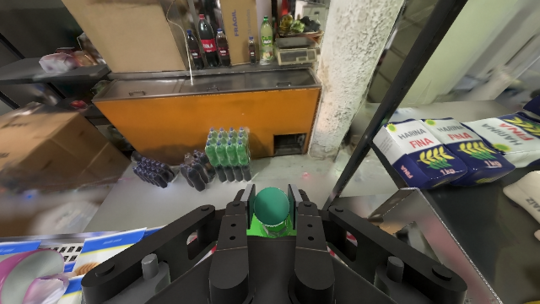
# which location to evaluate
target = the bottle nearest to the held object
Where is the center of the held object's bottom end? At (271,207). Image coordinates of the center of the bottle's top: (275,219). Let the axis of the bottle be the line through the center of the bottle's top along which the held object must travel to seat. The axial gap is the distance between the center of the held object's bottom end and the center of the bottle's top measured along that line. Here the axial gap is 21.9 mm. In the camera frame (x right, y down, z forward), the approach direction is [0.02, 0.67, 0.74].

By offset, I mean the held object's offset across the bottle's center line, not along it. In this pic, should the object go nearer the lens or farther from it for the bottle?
Nearer
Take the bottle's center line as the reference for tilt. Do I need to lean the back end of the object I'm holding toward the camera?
No.
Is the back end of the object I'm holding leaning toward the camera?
Yes.
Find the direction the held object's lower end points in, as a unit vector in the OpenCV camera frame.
[0.01, 0.43, 0.91]
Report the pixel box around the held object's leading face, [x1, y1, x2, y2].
[254, 190, 289, 226]
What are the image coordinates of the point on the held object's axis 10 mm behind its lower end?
(271,206)
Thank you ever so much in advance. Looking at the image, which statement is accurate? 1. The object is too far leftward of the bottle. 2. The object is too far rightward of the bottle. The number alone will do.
1
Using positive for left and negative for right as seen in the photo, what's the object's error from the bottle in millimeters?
+3.2 mm
